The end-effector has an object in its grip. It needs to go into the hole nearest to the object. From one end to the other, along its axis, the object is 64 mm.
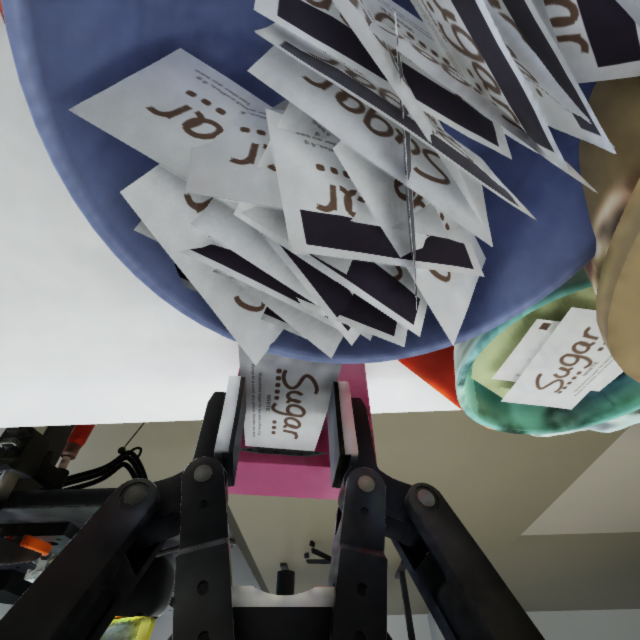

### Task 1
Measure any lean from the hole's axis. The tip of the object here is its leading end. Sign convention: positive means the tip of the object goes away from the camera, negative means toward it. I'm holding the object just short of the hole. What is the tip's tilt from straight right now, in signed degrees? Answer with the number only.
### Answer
-8.5
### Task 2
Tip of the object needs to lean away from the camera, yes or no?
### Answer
Yes
